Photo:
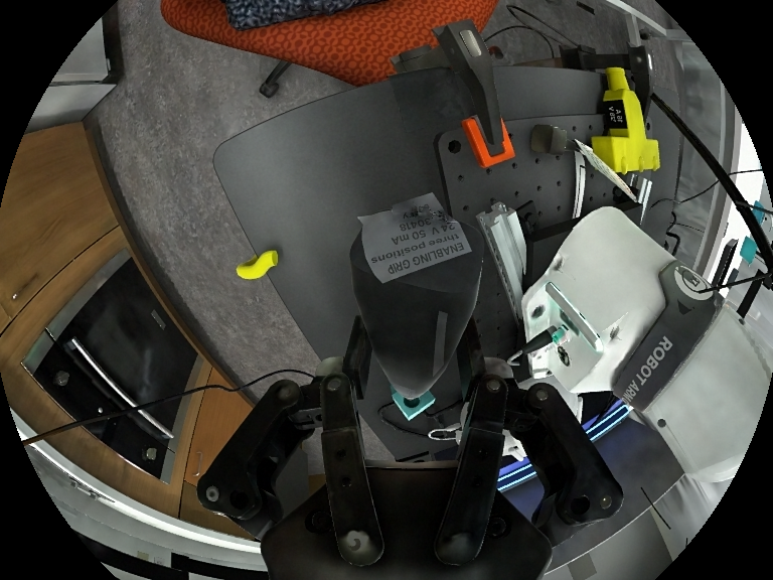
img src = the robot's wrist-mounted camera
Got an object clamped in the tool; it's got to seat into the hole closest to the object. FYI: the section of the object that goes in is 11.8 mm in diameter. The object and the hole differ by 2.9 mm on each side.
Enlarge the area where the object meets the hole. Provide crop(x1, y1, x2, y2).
crop(340, 350, 450, 460)
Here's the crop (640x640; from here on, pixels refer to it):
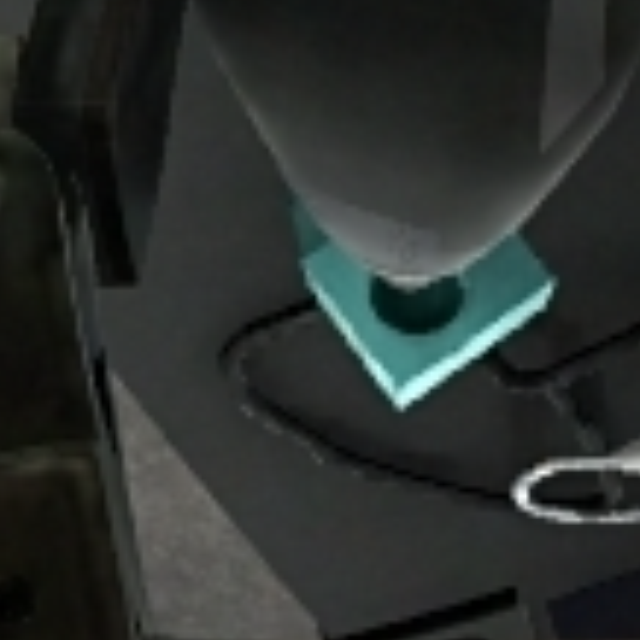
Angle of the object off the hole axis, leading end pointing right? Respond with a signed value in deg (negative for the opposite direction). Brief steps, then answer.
Leading end at [408, 262]
50 mm back along its center line: [414, 188]
If it were straight, that would be at [408, 195]
The difference has a component of 5.8 px right
At about 7.04 px/mm, that's 5.8 / 7.04 = 0.8 mm
Its back end leans asin(0.8 / 50) = 1° that way, so its leading end points left
Answer: -1
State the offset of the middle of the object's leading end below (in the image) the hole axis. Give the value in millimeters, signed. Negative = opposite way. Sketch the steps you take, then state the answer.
Leading end at [408, 262], hole at [416, 287]
Gap along the axis ≈ 9.6 mm
Pushed straight in, it lands at [408, 273]
Its miss has a component of 14.4 px up in the image
Scale that way ≈ 5.43 px/mm
Offset = 14.4 / 5.43 = 2.7 mm
Answer: -2.7
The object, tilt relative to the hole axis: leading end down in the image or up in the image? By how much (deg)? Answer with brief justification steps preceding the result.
Leading end at [408, 262]
50 mm back along its center line: [414, 188]
If it were straight, that would be at [408, 195]
The difference has a component of 7.3 px up in the image
At about 6.71 px/mm, that's 7.3 / 6.71 = 1.1 mm
Its back end leans asin(1.1 / 50) = 1° that way, so its leading end points down in the image
Answer: Down, 1 deg
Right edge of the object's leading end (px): [438, 261]
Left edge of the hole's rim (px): [366, 288]
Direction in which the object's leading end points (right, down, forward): [0.06, 0.57, 0.82]
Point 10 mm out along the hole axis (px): [416, 276]
